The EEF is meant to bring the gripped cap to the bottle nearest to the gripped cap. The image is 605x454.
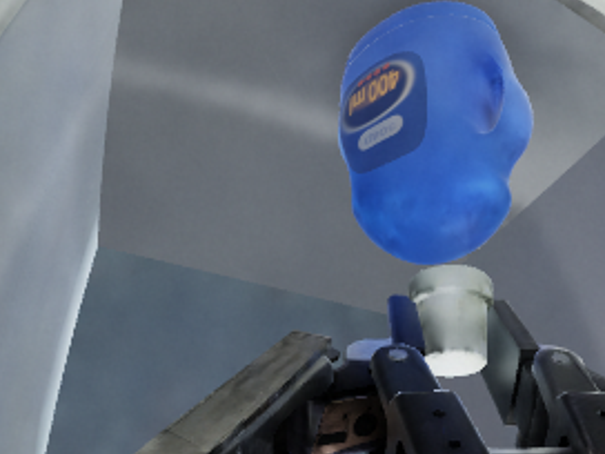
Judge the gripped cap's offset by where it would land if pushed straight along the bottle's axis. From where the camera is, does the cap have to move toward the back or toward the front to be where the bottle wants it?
back
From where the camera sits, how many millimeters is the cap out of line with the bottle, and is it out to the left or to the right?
1.7 mm, to the right
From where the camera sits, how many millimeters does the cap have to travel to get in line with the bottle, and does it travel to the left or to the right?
1.7 mm, to the left
